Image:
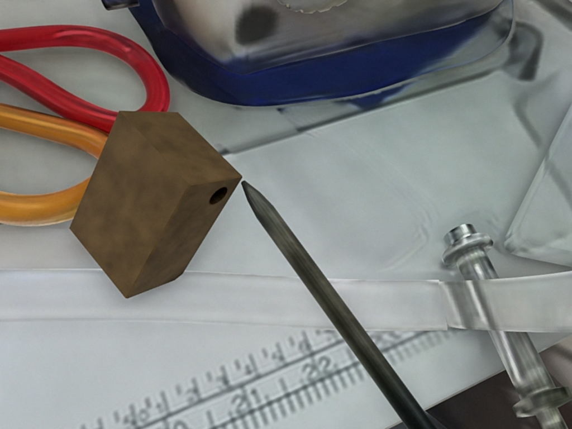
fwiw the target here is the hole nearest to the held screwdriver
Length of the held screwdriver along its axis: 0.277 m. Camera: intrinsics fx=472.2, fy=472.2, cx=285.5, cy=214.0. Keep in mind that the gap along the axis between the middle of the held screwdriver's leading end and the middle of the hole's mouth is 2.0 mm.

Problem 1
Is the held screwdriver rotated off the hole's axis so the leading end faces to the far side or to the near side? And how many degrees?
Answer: Near side, 3.8°

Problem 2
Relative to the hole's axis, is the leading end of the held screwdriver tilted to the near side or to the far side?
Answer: Near side

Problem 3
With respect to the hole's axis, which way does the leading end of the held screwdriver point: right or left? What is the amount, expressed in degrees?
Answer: Right, 9.3°

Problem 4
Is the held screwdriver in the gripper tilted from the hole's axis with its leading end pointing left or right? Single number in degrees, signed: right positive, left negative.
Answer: +9.3

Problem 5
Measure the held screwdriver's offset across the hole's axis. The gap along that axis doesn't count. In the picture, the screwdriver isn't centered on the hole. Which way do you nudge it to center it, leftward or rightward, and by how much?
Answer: Leftward, 8 mm

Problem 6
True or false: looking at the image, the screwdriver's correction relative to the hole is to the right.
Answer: False
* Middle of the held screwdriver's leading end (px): (242, 181)
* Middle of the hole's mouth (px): (218, 195)
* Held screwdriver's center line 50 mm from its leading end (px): (337, 316)
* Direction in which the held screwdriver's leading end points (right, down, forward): [-0.57, -0.79, 0.23]
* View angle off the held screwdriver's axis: 70.1°
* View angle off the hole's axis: 65.6°
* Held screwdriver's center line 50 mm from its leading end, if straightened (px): (359, 297)
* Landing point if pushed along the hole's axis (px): (238, 177)
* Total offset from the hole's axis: 8 mm
